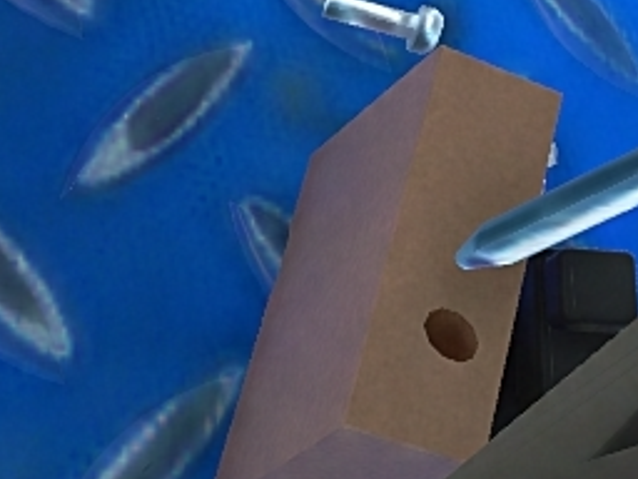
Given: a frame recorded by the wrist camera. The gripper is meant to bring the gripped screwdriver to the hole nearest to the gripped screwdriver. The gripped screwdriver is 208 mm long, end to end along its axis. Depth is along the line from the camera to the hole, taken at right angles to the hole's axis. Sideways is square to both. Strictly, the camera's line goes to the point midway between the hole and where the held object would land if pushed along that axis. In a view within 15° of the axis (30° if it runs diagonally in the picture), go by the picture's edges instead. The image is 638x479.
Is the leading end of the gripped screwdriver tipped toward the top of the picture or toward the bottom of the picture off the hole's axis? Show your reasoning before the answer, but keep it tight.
Leading end at (463, 260)
30 mm back along its center line: (601, 201)
If it were straight, that would be at (592, 169)
The difference has a component of 31.9 px toward the bottom of the picture
At about 9.44 px/mm, that's 31.9 / 9.44 = 3.4 mm
Its rear end leans asin(3.4 / 30) = 7° that way, so its leading end points toward the top of the picture
Answer: up
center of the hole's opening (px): (451, 335)
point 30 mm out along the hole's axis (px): (577, 252)
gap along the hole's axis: 8.7 mm
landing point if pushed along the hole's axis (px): (429, 283)
